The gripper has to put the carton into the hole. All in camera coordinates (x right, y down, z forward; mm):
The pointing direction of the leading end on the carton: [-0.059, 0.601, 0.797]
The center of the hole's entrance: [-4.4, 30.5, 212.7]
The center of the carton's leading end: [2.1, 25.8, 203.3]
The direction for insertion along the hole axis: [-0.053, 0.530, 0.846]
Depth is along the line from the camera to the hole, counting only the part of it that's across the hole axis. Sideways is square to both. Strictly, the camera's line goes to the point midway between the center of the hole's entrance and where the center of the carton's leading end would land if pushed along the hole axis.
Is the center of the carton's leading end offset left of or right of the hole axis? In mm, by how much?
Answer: right, 6.0 mm
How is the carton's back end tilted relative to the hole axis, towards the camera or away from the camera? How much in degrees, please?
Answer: away, 5°
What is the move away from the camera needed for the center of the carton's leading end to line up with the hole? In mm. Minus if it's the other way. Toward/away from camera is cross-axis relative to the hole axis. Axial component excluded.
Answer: 0.3
